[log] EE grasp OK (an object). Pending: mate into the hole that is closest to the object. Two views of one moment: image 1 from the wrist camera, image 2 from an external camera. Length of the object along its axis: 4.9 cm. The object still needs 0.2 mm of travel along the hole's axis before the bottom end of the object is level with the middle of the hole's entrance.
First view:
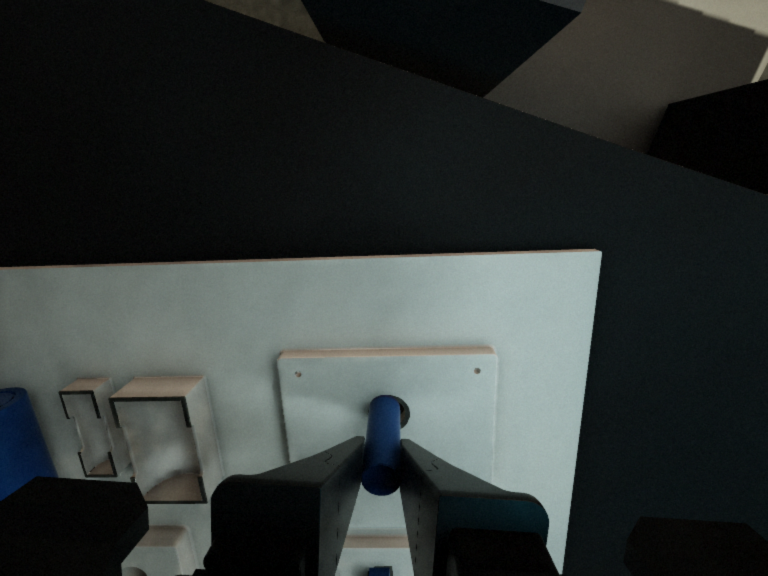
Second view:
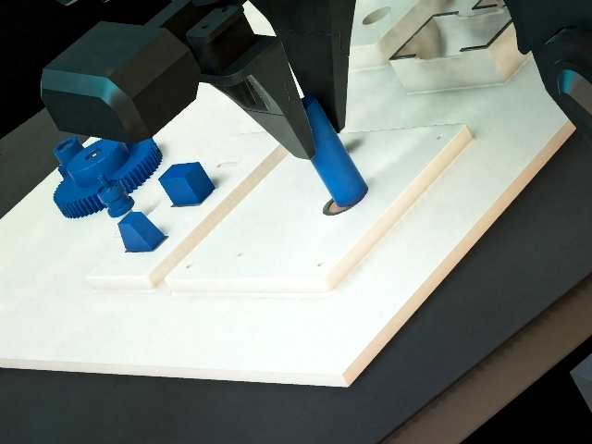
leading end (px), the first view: (384, 407)
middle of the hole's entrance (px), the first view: (388, 413)
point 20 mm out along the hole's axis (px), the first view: (387, 439)
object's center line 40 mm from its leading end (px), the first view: (381, 463)
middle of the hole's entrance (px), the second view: (344, 200)
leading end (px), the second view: (353, 197)
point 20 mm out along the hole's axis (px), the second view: (323, 164)
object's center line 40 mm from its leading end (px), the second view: (309, 123)
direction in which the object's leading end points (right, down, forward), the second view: [0.48, 0.79, 0.38]
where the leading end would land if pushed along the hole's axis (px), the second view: (353, 197)
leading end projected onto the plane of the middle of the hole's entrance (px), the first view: (384, 407)

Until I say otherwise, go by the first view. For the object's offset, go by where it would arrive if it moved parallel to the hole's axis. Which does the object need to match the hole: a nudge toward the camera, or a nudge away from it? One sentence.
It needs a nudge away from the camera.

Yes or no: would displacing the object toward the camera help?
No

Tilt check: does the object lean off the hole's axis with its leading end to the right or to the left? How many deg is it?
left, 0.1 degrees
